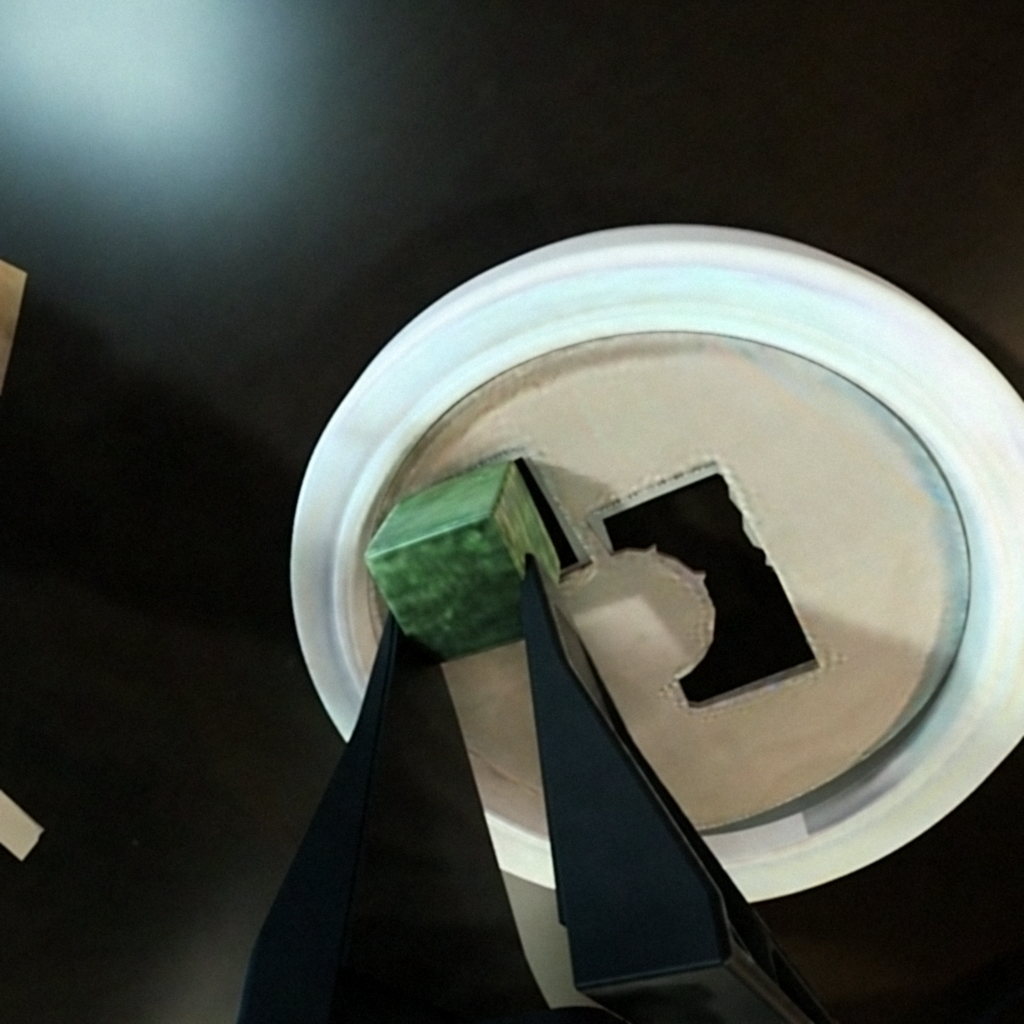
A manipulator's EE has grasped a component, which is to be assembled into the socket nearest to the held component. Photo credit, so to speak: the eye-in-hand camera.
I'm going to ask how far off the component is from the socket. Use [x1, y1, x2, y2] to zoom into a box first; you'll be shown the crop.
[240, 270, 690, 720]
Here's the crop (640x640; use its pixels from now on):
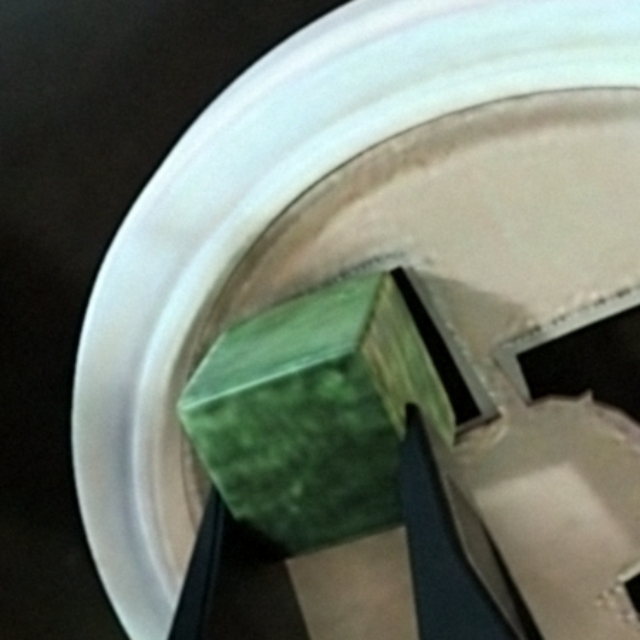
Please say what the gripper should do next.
Twist the component 7° counterclockwise, as seen from its tail end. Shift the component 2.9 mm right and 2.3 mm farther from the camera. Then slide it straight in.
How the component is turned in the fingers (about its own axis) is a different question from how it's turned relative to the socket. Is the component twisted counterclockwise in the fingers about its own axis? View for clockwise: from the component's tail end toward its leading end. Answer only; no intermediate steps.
no
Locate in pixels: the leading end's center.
(342, 371)
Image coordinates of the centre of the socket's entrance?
(358, 380)
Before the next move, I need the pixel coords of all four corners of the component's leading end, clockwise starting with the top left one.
(225, 323), (389, 263), (459, 418), (300, 469)
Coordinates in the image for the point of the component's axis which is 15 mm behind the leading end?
(326, 414)
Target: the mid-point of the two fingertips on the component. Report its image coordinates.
(336, 458)
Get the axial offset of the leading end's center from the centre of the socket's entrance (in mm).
3.4
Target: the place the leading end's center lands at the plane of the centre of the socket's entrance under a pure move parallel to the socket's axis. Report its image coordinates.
(346, 362)
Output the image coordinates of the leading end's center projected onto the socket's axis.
(354, 389)
